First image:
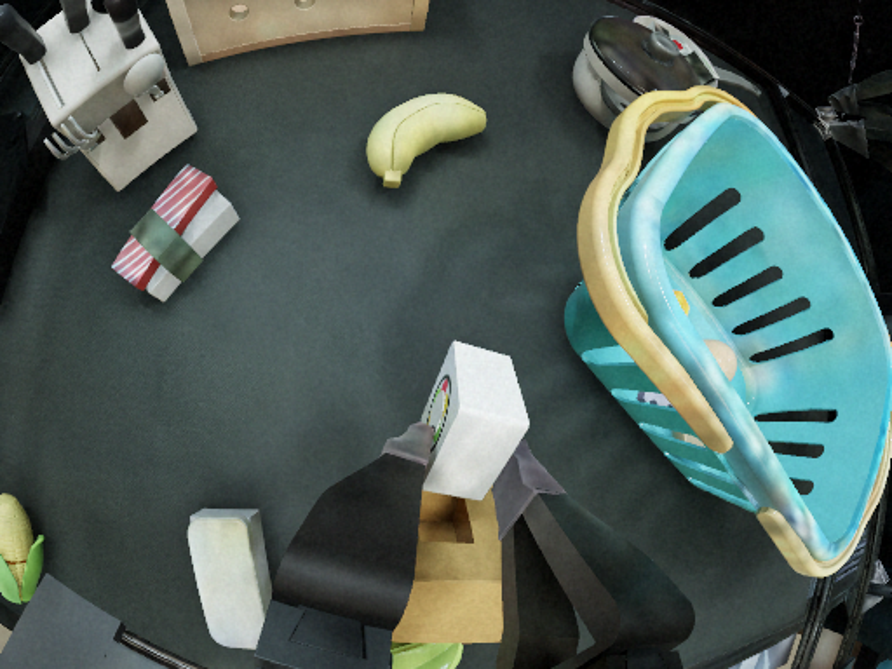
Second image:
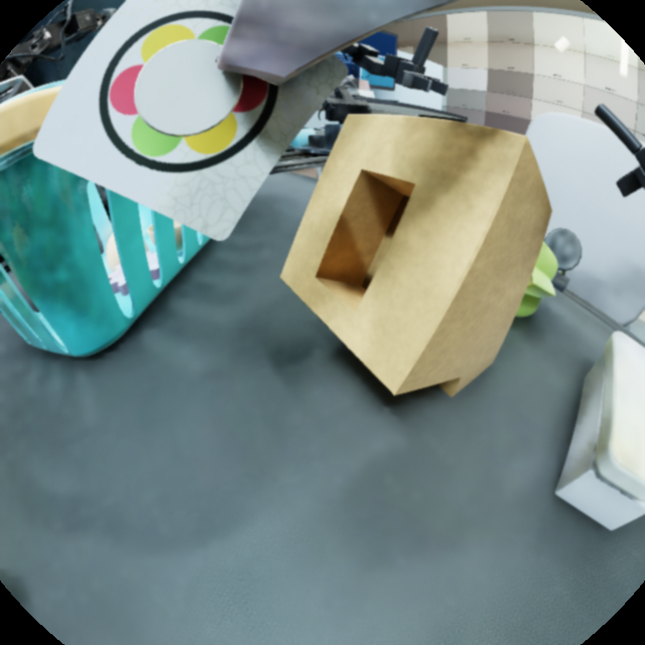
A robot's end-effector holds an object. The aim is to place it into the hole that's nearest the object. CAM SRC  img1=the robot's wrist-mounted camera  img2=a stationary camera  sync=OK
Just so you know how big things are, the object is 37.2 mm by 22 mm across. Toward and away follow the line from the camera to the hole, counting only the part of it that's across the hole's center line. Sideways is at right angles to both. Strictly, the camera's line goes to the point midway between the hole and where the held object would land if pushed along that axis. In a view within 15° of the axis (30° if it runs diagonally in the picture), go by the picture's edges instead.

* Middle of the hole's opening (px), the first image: (442, 512)
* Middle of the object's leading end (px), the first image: (448, 457)
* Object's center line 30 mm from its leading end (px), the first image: (479, 396)
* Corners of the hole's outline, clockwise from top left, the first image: (414, 483), (462, 487), (475, 543), (418, 540)
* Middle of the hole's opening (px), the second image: (359, 235)
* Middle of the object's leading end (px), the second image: (270, 149)
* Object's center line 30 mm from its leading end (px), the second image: (138, 74)
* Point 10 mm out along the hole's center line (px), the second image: (333, 225)
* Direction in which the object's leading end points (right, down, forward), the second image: [0.71, 0.32, 0.63]
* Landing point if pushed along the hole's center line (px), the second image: (388, 204)
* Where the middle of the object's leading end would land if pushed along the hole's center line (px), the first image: (432, 528)
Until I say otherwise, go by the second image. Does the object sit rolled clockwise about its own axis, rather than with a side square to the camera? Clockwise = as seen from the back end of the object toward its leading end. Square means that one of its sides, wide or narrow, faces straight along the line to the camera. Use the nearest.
No
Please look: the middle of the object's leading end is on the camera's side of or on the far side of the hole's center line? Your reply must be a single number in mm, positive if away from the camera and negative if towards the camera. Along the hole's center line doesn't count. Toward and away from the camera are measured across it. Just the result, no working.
-5.4
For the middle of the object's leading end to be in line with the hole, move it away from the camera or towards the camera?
Away
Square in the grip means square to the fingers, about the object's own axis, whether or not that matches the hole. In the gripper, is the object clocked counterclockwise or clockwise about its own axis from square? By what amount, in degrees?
Counterclockwise, 5°
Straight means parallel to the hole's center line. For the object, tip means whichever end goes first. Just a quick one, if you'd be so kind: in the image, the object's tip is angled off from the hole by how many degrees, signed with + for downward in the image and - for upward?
+14°
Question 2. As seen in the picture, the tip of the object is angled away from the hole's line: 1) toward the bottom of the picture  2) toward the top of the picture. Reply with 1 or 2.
1
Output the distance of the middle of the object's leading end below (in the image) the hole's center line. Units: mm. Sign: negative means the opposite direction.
-11.2
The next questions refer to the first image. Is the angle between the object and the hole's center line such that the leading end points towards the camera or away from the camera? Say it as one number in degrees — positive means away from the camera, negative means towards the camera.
+12
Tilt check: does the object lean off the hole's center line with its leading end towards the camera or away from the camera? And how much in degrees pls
Away, 12°
